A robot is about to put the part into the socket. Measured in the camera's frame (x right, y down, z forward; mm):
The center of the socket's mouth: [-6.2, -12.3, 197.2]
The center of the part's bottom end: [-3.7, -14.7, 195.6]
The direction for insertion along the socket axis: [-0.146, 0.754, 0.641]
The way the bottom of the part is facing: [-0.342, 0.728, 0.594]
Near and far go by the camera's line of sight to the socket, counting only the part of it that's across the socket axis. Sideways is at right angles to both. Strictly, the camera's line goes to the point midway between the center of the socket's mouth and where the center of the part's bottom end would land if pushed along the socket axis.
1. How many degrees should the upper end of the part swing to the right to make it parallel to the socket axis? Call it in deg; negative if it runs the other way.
-11.4

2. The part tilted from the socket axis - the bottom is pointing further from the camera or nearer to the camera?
Nearer

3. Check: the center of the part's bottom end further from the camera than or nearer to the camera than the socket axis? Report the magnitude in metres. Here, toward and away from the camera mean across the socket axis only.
0.0005 m further

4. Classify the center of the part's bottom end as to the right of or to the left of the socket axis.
Right
